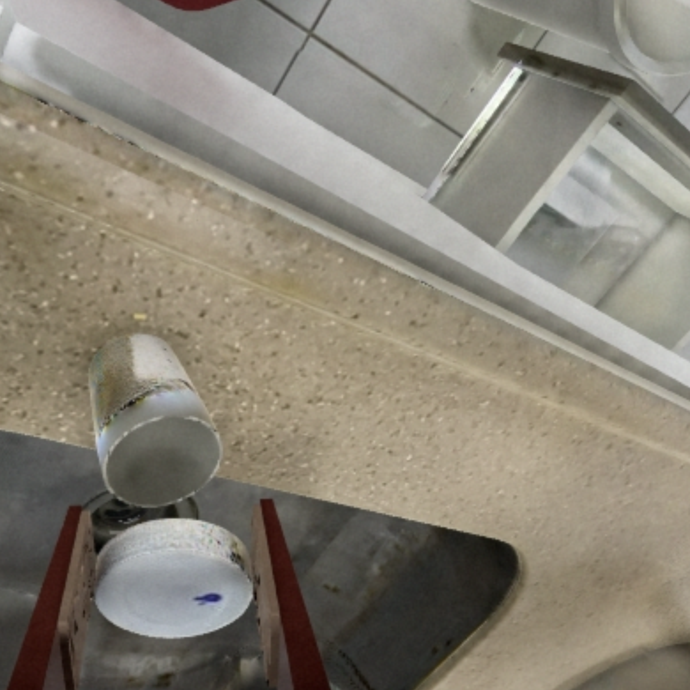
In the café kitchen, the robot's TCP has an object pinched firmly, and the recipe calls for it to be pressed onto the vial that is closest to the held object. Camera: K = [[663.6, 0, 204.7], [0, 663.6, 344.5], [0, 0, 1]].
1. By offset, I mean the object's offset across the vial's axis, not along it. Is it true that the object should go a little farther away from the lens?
No

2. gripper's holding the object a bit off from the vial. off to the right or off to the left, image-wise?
to the left

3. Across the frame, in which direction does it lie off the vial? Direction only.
left

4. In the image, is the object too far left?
Yes

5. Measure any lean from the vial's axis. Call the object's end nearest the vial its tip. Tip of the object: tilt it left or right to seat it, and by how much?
Left by 14°

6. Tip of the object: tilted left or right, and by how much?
Right by 14°
